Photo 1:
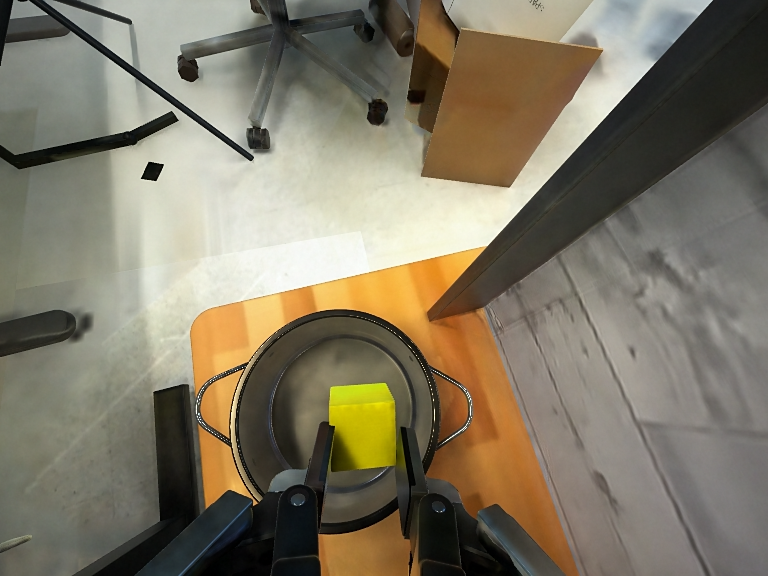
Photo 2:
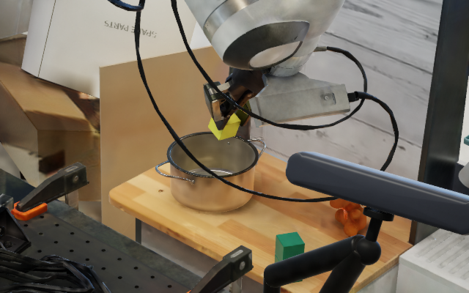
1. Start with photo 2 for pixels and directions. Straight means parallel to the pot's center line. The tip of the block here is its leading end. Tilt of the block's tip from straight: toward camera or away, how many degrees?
Away, 13.2°

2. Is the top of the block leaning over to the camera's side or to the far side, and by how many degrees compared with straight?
To the camera's side, 13.2 degrees.

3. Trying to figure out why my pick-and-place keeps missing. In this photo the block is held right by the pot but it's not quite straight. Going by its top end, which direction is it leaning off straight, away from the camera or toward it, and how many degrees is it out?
Toward the camera, 13.2°

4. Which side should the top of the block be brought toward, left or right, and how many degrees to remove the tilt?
Left, 14.1°

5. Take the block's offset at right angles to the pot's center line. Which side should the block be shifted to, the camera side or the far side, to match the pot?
The camera side, 7.8 mm.

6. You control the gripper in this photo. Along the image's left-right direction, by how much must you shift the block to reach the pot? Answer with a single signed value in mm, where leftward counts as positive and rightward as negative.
+11.3 mm
